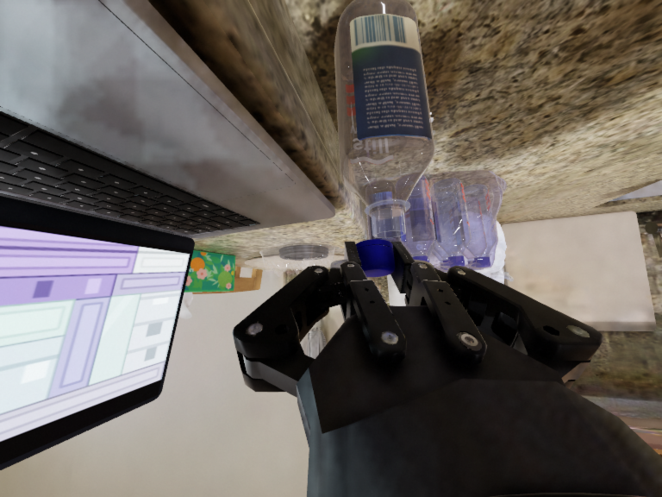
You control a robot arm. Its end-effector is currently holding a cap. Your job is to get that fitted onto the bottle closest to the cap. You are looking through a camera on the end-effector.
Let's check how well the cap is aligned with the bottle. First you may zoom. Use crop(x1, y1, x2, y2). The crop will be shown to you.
crop(320, 200, 420, 300)
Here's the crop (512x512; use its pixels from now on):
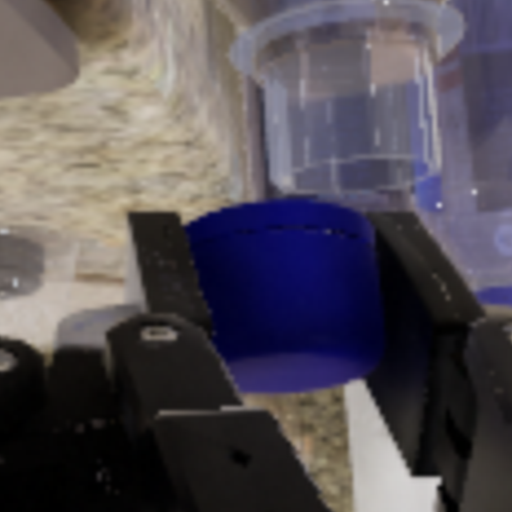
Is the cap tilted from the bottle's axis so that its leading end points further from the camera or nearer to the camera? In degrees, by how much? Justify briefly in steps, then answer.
If it were straight, the cap would be seen about 80° from end-on
It's seen about 69° from end-on
Its tail end leans 80 - 69 = 11° nearer to the camera, so its leading end points further from the camera
Answer: further, 11 degrees
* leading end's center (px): (271, 238)
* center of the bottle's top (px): (356, 176)
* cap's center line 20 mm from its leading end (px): (280, 371)
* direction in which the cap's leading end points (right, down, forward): [0.00, -0.93, 0.36]
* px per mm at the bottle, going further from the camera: 1.6
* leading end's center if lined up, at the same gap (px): (360, 223)
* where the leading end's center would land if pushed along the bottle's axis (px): (267, 193)
